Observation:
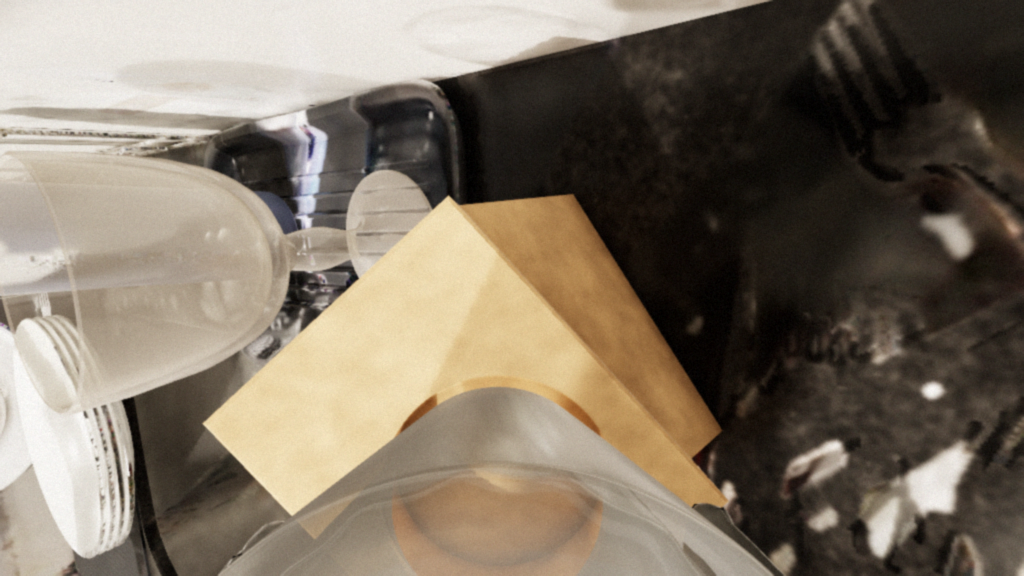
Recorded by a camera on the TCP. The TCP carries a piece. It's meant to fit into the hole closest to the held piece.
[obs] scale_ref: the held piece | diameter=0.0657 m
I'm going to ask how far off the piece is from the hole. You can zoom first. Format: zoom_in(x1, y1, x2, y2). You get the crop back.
zoom_in(280, 96, 760, 576)
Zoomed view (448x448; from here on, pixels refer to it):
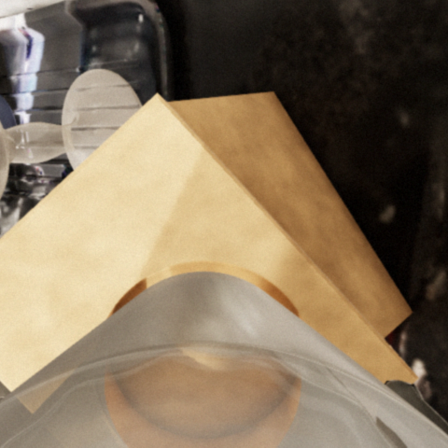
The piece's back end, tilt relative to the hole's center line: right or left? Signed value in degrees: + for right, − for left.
0
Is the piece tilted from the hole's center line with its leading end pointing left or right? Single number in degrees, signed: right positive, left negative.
0
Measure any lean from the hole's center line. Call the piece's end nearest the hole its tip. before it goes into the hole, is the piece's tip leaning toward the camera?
no
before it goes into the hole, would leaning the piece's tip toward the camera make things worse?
no
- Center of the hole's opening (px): [204, 369]
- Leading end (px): [203, 377]
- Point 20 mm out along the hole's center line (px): [203, 396]
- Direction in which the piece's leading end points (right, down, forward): [-0.02, 0.13, 0.99]
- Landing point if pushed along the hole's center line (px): [203, 369]
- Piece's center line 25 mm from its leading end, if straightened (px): [201, 413]
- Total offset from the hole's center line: 0.4 mm
